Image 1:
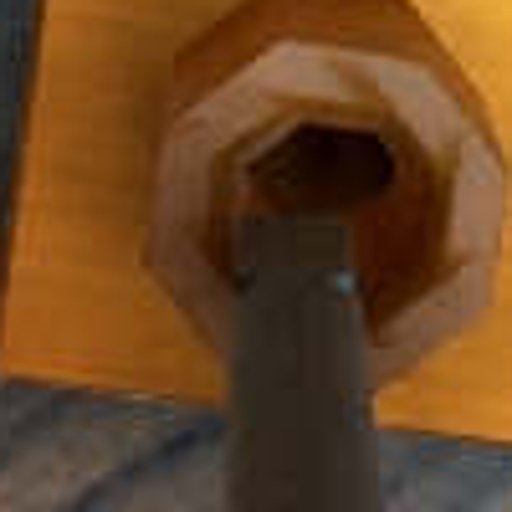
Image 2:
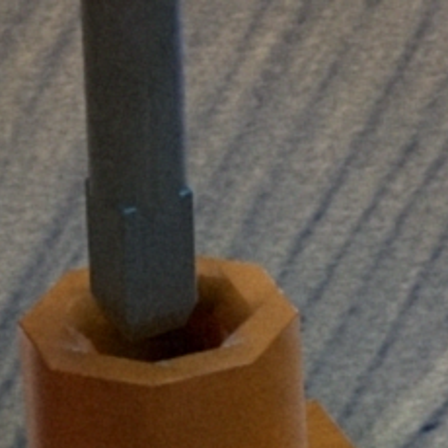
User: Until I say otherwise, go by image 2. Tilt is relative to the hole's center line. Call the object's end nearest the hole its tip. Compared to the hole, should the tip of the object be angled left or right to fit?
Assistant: Right.

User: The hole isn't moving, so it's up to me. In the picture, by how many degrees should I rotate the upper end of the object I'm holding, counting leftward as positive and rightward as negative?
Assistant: 1.7°

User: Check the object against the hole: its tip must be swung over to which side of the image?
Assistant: Right

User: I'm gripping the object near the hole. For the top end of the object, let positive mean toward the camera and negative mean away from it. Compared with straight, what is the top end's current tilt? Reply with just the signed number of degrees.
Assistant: 3.4

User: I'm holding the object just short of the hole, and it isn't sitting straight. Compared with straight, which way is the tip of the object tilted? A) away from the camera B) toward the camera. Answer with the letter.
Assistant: A

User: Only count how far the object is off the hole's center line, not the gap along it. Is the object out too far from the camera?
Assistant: No

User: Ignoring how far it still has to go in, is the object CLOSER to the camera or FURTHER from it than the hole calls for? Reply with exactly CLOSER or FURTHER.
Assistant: CLOSER

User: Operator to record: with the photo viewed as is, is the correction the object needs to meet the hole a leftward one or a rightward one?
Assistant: Rightward

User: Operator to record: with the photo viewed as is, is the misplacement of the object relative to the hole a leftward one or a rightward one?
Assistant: Leftward

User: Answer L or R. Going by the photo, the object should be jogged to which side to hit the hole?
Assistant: R
